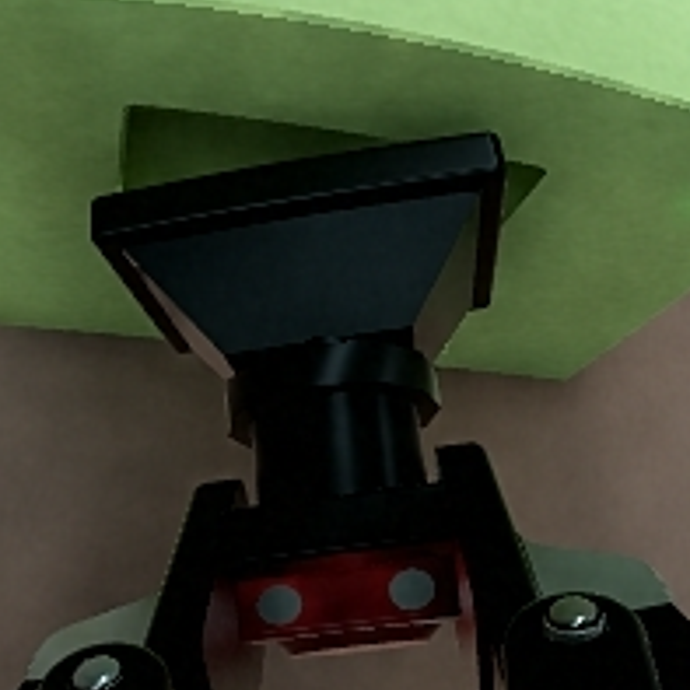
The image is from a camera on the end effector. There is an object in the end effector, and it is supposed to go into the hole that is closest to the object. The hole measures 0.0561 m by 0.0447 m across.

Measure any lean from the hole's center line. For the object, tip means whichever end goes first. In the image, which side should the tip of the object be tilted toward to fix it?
Right
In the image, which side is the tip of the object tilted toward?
Left
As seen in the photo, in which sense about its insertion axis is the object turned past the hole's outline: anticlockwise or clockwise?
anticlockwise
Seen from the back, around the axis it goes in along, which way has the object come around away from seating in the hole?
Counterclockwise
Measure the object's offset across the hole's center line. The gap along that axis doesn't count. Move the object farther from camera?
Yes
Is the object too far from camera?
No
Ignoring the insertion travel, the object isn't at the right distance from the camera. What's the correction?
Move it farther from the camera.
